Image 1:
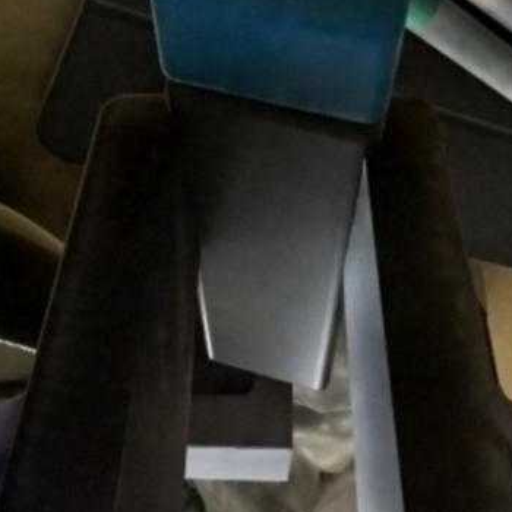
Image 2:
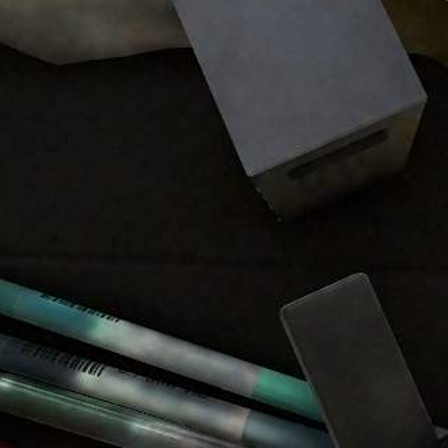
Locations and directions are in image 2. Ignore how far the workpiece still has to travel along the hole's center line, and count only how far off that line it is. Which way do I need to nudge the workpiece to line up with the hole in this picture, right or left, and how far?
Right, 14.4 mm
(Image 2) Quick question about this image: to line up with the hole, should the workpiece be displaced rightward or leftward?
It should be displaced rightward.
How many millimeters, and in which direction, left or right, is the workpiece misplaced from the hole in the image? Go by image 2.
14.4 mm, left
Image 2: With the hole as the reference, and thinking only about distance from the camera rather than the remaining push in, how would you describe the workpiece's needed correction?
Further from the camera
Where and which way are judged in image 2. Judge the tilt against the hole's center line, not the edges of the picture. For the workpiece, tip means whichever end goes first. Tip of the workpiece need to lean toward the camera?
No
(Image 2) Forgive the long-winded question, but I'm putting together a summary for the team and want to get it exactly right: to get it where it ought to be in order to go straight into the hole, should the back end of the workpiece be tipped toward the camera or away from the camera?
Toward
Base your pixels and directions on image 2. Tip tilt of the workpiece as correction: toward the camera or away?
As correction, the tip should be tilted 5.0° away from the camera.
